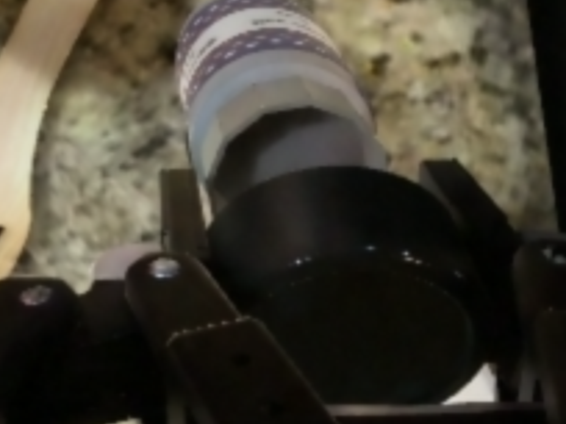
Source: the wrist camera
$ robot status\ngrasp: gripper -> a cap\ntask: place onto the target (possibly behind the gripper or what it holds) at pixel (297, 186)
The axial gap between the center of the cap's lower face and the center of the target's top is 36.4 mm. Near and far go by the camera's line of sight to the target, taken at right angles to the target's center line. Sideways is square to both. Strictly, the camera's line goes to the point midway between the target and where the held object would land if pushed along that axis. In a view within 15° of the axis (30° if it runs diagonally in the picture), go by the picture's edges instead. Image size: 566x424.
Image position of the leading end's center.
x=323, y=259

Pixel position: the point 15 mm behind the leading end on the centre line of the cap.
x=339, y=325

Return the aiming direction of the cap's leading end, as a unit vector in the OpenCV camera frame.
[0.00, -0.65, 0.76]

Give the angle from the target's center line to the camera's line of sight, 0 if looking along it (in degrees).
26.0

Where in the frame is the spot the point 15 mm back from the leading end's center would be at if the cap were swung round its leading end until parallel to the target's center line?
x=340, y=305

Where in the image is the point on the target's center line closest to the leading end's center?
x=329, y=271

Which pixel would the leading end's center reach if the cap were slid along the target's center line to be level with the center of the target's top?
x=291, y=176

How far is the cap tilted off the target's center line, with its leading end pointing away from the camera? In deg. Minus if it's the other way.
-15.3

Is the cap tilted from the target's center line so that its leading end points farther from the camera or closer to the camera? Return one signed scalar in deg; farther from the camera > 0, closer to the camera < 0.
-15.3

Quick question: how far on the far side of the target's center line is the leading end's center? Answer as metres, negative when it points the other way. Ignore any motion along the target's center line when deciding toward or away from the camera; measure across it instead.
-0.0027

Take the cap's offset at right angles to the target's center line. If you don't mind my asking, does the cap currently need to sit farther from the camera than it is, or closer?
farther
